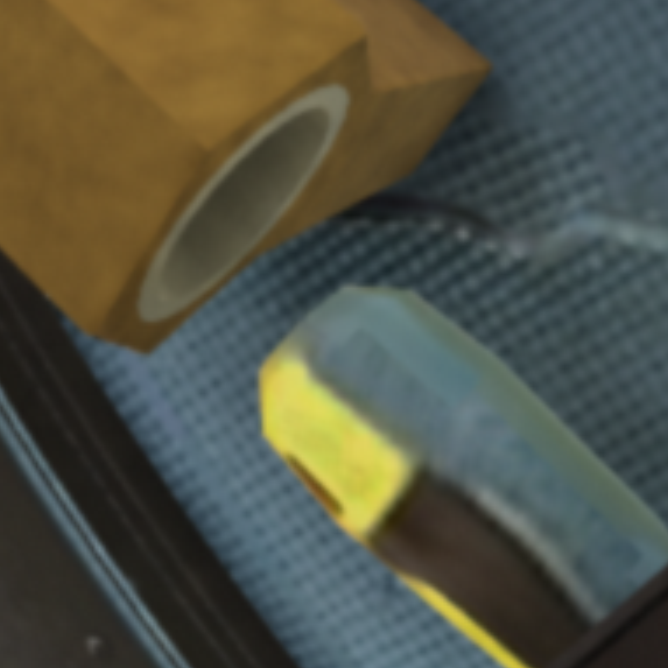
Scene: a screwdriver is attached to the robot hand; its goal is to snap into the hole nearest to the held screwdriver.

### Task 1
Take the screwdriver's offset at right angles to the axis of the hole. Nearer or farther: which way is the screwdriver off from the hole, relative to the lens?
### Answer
Farther

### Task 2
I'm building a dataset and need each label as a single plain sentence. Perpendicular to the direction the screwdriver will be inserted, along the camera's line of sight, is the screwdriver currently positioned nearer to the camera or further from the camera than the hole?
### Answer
It is positioned further from the camera.

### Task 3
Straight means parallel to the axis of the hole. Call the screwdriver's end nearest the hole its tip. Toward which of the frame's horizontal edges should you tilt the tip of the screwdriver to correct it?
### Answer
Toward the bottom edge

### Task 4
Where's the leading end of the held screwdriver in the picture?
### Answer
(297, 324)

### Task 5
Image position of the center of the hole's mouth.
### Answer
(245, 205)

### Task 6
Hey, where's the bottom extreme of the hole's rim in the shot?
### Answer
(161, 303)

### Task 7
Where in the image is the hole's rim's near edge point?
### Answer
(221, 178)

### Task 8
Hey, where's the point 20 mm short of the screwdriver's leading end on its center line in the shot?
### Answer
(430, 454)

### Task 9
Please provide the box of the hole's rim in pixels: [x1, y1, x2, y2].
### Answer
[157, 106, 330, 301]

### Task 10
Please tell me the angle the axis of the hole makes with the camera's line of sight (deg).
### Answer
75.7

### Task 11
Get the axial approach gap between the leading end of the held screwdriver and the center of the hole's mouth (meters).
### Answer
0.0117

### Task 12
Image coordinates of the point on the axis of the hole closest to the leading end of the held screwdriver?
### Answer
(327, 278)

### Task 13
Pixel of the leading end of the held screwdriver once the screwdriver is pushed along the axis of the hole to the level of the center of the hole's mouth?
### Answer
(219, 253)
